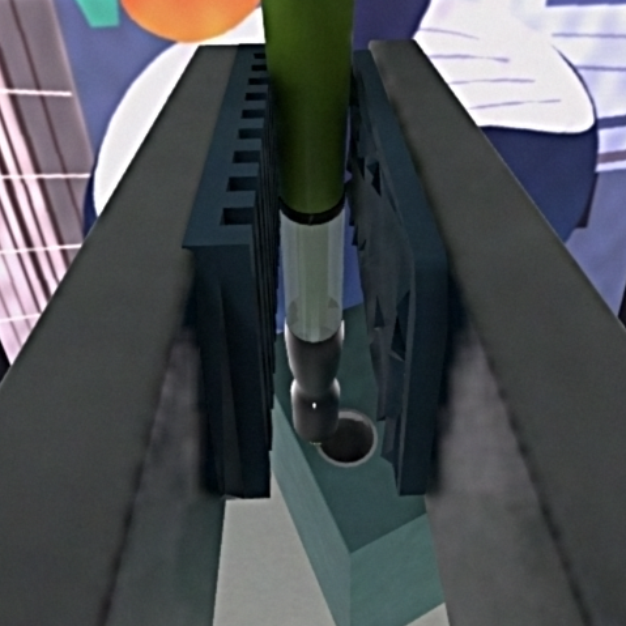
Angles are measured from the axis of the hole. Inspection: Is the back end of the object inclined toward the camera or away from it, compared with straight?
The back end is inclined 13° toward the camera.

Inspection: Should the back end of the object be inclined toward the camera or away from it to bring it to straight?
The back end should be inclined 13° away from the camera.

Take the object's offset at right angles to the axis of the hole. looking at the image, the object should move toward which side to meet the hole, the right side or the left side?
the right side

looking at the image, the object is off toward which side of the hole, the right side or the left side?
the left side
